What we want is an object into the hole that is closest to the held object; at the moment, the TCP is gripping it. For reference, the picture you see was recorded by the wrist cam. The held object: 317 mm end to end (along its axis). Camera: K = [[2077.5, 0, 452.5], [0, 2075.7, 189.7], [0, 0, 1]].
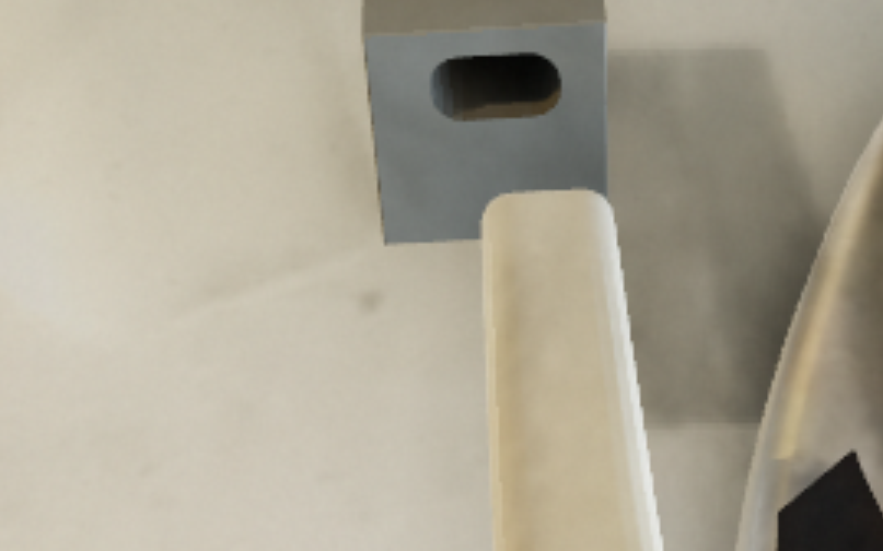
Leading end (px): (546, 210)
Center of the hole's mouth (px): (495, 87)
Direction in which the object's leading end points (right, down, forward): [-0.01, -0.50, 0.86]
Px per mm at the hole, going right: 8.1
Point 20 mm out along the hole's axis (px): (502, 191)
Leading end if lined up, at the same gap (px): (503, 213)
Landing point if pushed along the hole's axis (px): (534, 84)
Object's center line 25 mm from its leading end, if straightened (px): (559, 365)
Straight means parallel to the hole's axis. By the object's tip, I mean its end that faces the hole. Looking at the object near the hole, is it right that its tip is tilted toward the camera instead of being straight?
No
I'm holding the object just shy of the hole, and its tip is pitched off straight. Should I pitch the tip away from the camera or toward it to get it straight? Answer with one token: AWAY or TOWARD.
TOWARD
